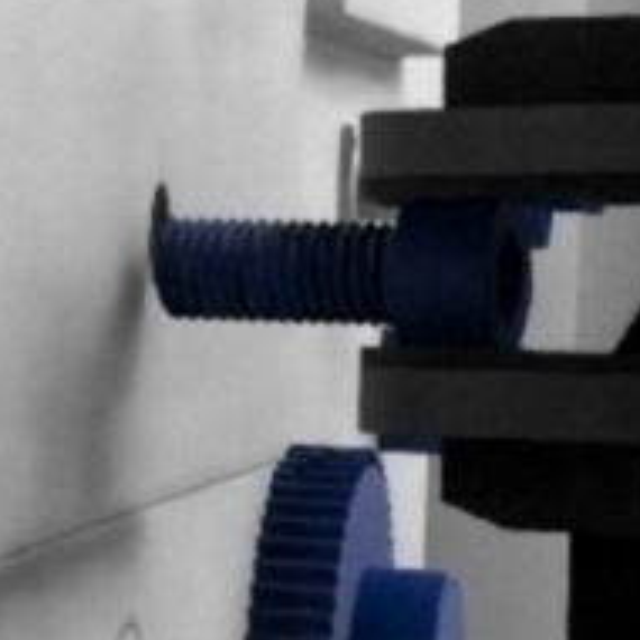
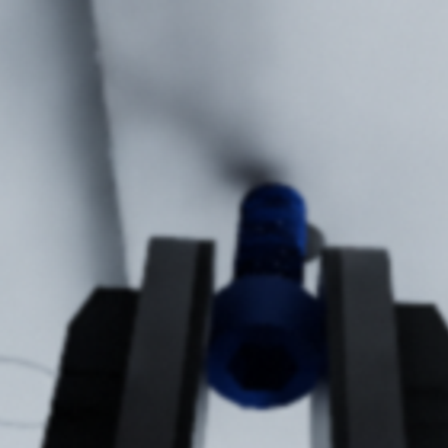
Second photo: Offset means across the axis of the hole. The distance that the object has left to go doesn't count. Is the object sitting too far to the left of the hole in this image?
Yes
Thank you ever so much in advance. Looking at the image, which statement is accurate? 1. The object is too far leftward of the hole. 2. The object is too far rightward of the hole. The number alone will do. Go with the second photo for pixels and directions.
1
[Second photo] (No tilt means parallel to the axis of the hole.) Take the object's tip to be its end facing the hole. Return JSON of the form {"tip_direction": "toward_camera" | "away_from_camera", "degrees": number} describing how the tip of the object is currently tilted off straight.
{"tip_direction": "away_from_camera", "degrees": 11}
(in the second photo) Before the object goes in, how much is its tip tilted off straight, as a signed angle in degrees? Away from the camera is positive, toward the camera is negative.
+11°
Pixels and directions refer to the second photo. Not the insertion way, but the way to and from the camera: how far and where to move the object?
9.6 mm farther from the camera
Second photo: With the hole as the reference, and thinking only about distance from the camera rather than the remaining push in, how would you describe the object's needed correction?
Further from the camera
